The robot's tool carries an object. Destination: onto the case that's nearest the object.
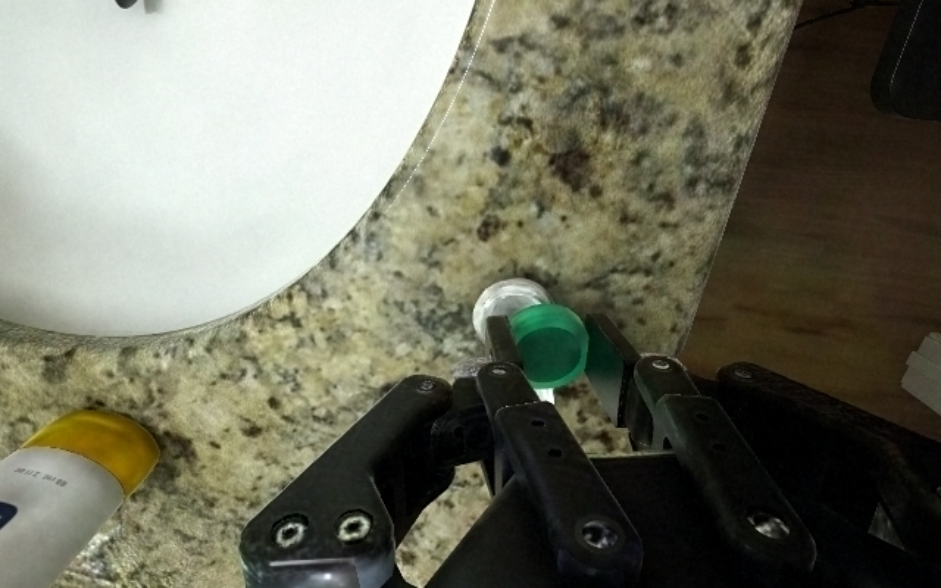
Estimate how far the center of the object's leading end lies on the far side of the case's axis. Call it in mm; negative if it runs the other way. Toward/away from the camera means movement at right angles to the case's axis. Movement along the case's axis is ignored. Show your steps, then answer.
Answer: Leading end at (542, 340), case at (516, 325)
Gap along the axis ≈ 7.5 mm
Pushed straight on, it lands at (540, 330)
Its miss has a component of 9.1 px away from the camera
Scale that way ≈ 2.43 px/mm
Offset = 9.1 / 2.43 = 3.7 mm
Answer: +3.7
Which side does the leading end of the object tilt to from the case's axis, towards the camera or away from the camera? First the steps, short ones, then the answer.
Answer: Leading end at (542, 340)
10 mm back along its center line: (547, 357)
If it were straight, that would be at (545, 354)
The difference has a component of 3.8 px away from the camera
At about 2.59 px/mm, that's 3.8 / 2.59 = 1.5 mm
Its back end leans asin(1.5 / 10) = 9° that way, so its leading end points towards the camera
Answer: Towards
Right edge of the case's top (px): (553, 319)
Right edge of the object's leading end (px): (585, 331)
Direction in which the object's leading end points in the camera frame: [-0.06, -0.50, 0.86]
